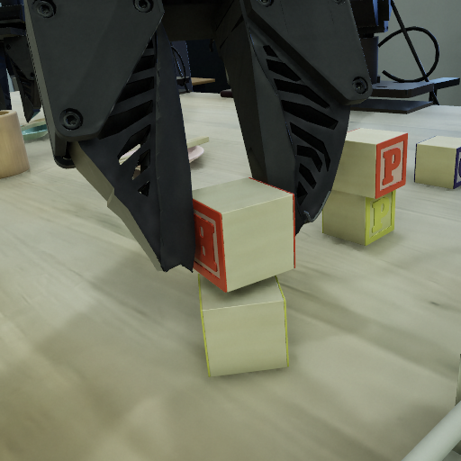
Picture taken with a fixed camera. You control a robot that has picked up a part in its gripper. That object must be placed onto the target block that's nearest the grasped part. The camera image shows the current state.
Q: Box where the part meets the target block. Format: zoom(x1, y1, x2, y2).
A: zoom(170, 150, 370, 350)
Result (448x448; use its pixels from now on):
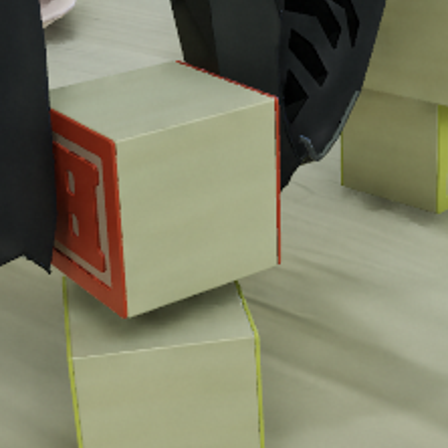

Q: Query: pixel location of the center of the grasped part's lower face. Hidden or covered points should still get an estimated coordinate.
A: (157, 260)

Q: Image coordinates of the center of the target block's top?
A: (153, 302)

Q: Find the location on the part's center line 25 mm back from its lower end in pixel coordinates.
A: (148, 119)

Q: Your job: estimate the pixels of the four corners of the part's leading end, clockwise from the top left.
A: (38, 255), (184, 210), (281, 265), (124, 320)

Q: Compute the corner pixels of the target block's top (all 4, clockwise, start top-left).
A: (60, 274), (228, 254), (260, 335), (66, 359)

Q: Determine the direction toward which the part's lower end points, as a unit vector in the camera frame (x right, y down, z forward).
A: [0.06, 0.93, 0.37]

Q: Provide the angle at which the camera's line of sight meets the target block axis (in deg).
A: 61°

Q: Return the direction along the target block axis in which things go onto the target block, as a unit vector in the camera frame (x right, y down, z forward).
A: [0.09, 0.92, 0.38]

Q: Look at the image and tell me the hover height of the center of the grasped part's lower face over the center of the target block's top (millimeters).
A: 6.0 mm

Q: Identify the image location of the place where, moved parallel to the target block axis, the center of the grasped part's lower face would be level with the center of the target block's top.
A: (160, 291)

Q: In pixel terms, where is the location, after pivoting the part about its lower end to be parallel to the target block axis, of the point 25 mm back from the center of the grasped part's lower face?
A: (145, 120)

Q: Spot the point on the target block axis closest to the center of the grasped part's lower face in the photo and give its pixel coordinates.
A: (150, 270)

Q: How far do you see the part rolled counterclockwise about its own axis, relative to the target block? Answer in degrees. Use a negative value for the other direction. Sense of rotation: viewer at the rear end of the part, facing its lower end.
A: 26

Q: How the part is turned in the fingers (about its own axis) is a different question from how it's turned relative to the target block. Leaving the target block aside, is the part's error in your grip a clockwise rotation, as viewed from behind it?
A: No

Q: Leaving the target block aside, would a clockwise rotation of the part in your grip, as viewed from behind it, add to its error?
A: No

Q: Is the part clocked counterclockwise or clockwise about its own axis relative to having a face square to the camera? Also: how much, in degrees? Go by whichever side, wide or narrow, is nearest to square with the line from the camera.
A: counterclockwise, 31°

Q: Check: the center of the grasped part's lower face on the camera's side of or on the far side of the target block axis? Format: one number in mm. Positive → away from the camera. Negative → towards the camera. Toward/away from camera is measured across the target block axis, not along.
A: 3.8

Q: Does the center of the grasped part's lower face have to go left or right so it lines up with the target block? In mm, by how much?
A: left, 1.2 mm

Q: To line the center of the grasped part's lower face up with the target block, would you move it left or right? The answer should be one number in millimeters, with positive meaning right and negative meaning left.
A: -1.2

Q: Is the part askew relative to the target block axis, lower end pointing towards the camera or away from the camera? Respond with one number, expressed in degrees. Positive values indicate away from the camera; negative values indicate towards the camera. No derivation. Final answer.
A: 0
